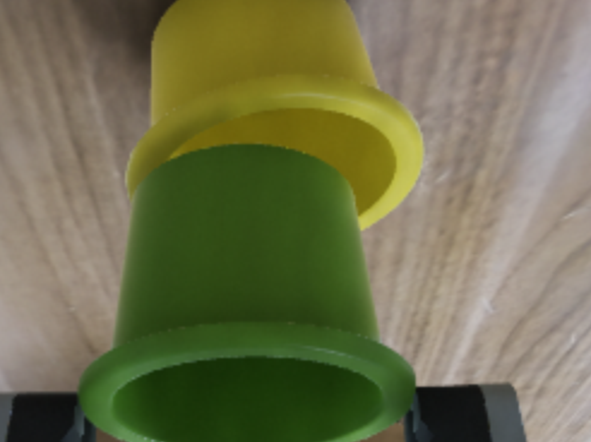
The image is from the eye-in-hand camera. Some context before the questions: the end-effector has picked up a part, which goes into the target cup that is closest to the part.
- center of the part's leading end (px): (243, 207)
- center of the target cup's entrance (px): (277, 186)
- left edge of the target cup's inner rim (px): (157, 204)
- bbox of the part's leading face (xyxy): [131, 141, 353, 261]
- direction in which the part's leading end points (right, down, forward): [-0.02, -0.81, 0.59]
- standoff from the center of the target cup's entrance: 5.6 mm
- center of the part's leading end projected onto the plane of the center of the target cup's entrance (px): (239, 181)
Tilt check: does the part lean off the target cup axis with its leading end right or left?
right
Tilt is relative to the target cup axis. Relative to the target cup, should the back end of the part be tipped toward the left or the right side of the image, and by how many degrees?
Toward the right side, 5 degrees
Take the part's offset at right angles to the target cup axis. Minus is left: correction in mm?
6.6 mm
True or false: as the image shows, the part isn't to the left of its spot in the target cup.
False
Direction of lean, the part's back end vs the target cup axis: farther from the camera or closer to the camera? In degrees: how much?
1° closer
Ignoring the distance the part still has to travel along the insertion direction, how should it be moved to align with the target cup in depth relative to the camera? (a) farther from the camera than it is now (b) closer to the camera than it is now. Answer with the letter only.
a
